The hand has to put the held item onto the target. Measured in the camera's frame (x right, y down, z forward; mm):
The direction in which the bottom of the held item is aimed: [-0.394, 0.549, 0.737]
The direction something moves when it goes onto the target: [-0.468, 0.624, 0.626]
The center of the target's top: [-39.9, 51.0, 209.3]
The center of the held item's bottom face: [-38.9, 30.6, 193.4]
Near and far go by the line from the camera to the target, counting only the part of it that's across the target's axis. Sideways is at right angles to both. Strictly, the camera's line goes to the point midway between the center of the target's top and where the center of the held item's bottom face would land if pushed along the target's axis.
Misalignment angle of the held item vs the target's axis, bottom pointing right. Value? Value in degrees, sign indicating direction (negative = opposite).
+1.3
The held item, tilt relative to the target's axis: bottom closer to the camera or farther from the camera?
Farther
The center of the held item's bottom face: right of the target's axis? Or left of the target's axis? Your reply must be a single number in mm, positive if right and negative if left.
-11.5
